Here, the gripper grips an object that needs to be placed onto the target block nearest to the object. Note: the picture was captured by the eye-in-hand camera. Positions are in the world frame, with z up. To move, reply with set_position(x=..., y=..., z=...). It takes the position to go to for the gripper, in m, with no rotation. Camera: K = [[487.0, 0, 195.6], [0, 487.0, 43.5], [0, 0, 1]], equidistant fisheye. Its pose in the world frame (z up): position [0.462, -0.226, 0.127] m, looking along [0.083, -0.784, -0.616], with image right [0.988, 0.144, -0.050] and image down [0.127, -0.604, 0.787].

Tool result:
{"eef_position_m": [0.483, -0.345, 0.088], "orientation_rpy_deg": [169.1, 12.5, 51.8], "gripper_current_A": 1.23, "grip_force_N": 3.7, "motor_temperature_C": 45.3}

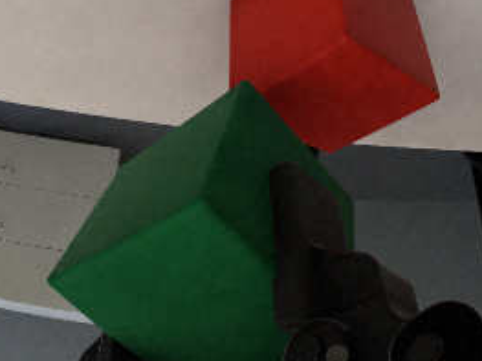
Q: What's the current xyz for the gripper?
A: [0.483, -0.345, 0.088]

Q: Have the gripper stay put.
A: set_position(x=0.483, y=-0.345, z=0.088)

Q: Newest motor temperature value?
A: 45.3 C
